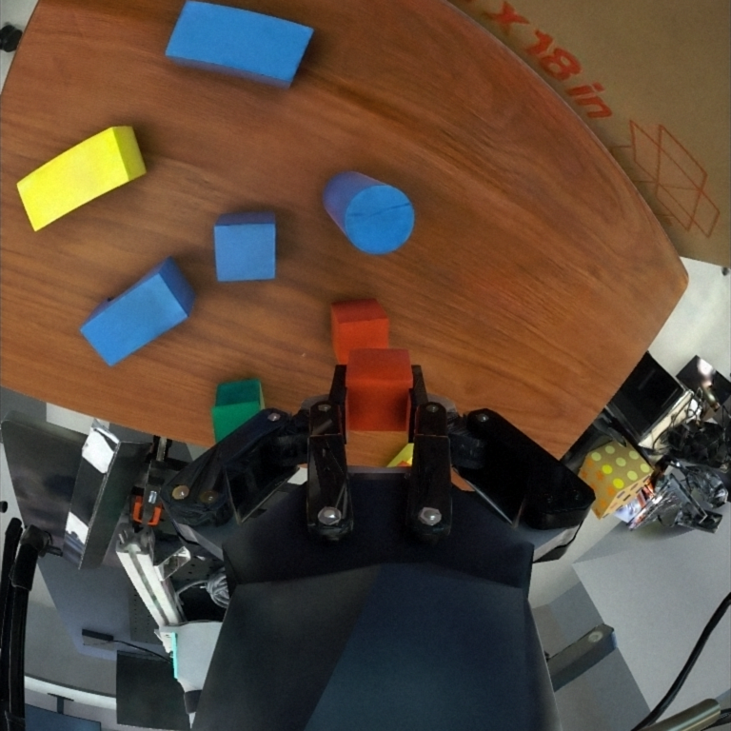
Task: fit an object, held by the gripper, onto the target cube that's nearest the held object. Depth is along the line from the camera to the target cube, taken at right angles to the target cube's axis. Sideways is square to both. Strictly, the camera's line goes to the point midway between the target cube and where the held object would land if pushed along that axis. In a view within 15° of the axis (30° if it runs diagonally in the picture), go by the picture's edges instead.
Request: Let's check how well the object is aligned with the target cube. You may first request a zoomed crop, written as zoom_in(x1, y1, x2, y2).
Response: zoom_in(300, 270, 460, 430)
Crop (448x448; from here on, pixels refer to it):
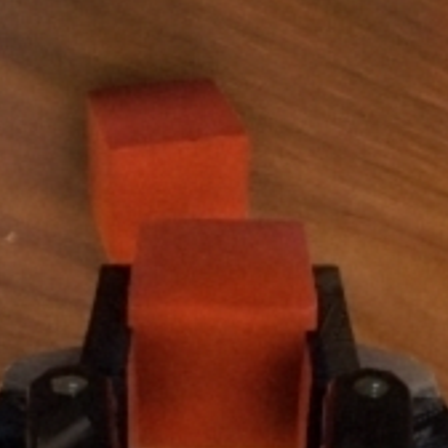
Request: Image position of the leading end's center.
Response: (219, 287)
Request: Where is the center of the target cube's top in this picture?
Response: (180, 205)
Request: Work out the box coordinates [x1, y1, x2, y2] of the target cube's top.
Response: [108, 133, 251, 274]
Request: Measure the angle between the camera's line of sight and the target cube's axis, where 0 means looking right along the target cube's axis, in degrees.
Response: 34.4 deg
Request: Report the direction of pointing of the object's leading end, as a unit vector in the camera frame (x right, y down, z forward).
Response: [0.02, -0.49, 0.87]
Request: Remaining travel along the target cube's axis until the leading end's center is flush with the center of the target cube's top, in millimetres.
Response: 28 mm
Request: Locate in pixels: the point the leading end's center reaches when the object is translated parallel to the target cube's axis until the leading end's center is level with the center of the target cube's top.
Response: (182, 208)
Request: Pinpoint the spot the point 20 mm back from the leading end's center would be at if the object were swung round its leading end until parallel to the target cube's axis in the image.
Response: (251, 356)
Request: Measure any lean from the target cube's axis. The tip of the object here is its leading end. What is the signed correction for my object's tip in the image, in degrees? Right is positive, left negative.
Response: -12.3°
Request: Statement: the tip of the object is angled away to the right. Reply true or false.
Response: true
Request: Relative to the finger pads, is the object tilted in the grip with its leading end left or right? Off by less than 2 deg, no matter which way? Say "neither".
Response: neither
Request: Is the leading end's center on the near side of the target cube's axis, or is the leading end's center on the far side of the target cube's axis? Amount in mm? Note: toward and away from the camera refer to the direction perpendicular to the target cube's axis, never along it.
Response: far side, 1 mm
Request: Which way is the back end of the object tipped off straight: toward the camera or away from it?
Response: The back end is tipped toward the camera.
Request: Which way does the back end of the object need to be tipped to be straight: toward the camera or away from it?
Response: The back end needs to be tipped away from the camera.
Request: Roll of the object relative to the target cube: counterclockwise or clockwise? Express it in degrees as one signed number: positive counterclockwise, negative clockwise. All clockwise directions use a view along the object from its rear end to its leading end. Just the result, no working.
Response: -0.5
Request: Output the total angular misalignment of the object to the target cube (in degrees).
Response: 16.4 deg
